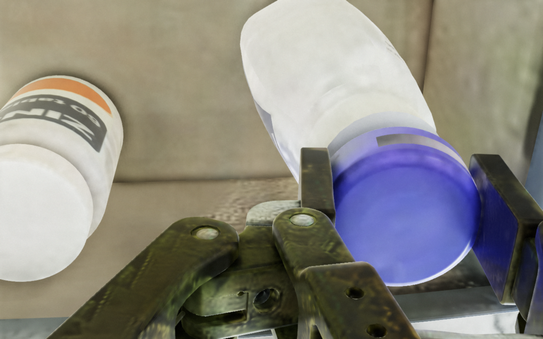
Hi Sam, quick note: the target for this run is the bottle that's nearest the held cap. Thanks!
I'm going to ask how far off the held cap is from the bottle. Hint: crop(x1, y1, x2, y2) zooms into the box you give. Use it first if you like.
crop(280, 30, 540, 290)
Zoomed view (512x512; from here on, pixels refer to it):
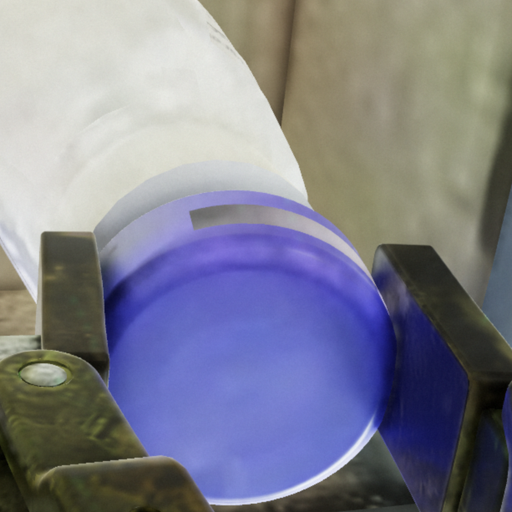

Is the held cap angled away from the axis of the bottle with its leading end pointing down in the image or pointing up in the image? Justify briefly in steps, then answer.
Leading end at (221, 319)
10 mm back along its center line: (231, 357)
If it were straight, that would be at (244, 352)
The difference has a component of 4.9 px down in the image
At about 6.97 px/mm, that's 4.9 / 6.97 = 0.7 mm
Its rear end leans asin(0.7 / 10) = 4° that way, so its leading end points up in the image
Answer: Up

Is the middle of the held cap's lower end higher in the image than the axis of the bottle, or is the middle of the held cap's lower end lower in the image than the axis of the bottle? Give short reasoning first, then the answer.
Leading end at (221, 319), bottle at (204, 283)
Gap along the axis ≈ 5.9 mm
Pushed straight on, it lands at (208, 302)
Its miss has a component of 19.7 px down in the image
Scale that way ≈ 6.55 px/mm
Offset = 19.7 / 6.55 = 3.0 mm
Answer: Lower

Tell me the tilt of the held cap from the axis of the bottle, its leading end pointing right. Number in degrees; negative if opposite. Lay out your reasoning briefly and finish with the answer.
Leading end at (221, 319)
10 mm back along its center line: (231, 357)
If it were straight, that would be at (244, 352)
The difference has a component of 11.9 px left
At about 7.51 px/mm, that's 11.9 / 7.51 = 1.6 mm
Its rear end leans asin(1.6 / 10) = 9° that way, so its leading end points right
Answer: +9

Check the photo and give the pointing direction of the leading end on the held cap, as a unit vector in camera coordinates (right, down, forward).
[0.04, -0.45, 0.89]

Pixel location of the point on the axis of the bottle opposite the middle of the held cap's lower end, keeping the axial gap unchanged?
(216, 300)
